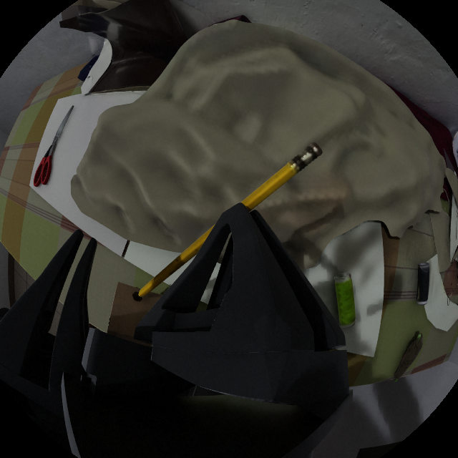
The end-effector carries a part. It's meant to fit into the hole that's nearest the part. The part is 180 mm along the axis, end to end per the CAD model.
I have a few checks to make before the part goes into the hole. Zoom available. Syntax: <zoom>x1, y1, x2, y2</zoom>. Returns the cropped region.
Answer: <zoom>100, 250, 200, 350</zoom>
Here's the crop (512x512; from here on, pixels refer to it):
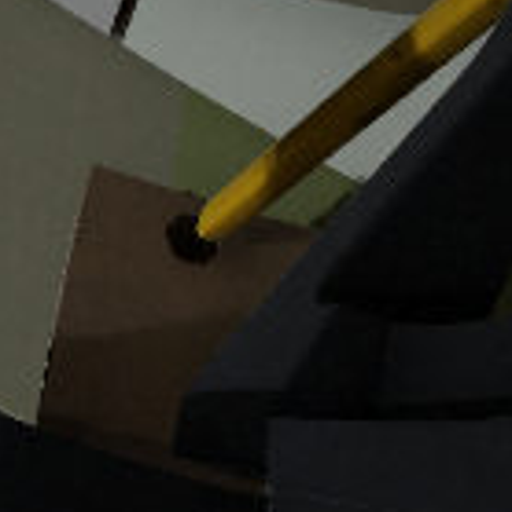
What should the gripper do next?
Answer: Tilt the part's tail end 13.1° to the left and 5.3° away from the viewer, pivoting on its leading end. Shift the part 1.4 mm to the left and 1.3 mm toward the viewer. Then guide it straight in.
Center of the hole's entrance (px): [193, 239]
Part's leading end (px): [204, 232]
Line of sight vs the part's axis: 33.1°
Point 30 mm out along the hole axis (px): [234, 143]
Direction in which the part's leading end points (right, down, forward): [-0.72, 0.58, 0.40]
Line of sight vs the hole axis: 35.2°
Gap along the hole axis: 1.7 mm
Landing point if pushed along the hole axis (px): [202, 237]
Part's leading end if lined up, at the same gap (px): [195, 234]
